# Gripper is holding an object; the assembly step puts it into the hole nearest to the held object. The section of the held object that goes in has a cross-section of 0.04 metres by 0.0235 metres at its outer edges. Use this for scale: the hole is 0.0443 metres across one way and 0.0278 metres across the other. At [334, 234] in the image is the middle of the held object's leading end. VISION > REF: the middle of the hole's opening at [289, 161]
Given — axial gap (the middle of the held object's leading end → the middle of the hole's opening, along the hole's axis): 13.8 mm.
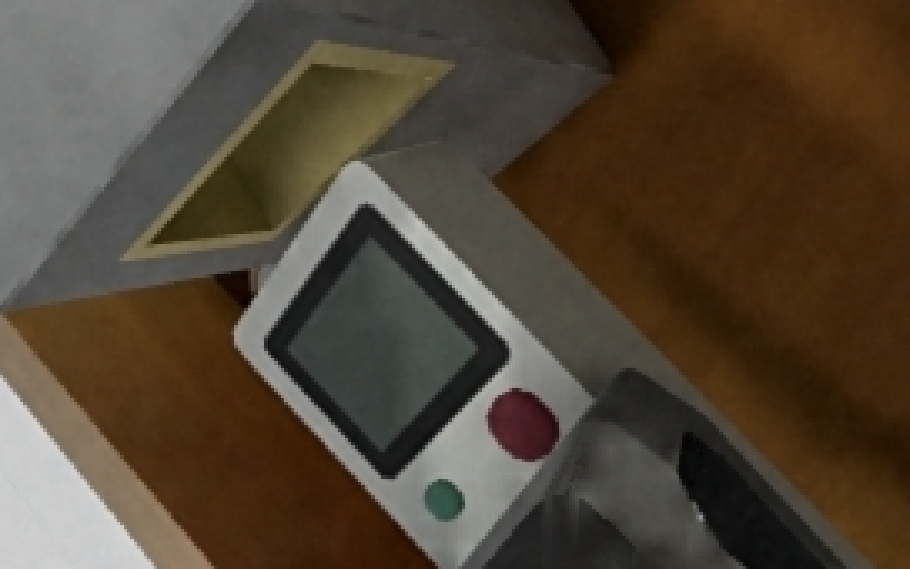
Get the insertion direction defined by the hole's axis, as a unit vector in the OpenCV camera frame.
[-0.52, -0.84, 0.16]
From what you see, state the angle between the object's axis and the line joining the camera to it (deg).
73°
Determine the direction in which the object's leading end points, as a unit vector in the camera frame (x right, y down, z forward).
[-0.70, -0.71, 0.12]
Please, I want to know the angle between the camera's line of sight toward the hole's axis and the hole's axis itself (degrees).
67°
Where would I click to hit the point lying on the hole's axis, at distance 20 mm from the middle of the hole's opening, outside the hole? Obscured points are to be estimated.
[351, 267]
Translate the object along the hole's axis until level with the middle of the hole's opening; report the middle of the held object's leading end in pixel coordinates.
[292, 162]
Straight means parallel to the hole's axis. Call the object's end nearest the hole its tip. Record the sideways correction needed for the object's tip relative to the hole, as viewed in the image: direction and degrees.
Right, 13°
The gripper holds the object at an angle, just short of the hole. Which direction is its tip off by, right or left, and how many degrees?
Left, 13 degrees
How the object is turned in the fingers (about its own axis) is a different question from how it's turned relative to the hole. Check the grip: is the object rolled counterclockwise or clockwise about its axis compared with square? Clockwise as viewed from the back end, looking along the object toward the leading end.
Counterclockwise
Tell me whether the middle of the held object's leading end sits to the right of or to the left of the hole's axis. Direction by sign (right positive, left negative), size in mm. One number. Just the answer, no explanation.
0.3
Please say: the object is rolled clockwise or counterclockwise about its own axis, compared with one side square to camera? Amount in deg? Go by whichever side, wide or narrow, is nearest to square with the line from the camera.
Counterclockwise, 36°
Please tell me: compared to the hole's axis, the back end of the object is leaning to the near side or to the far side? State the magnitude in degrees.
0°
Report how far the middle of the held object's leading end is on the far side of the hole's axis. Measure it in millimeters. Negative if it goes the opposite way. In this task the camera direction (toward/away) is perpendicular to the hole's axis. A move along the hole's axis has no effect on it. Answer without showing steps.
0.8
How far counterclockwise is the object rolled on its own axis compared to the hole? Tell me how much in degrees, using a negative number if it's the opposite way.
2
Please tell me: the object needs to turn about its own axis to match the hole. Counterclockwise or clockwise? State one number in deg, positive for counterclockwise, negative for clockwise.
-2
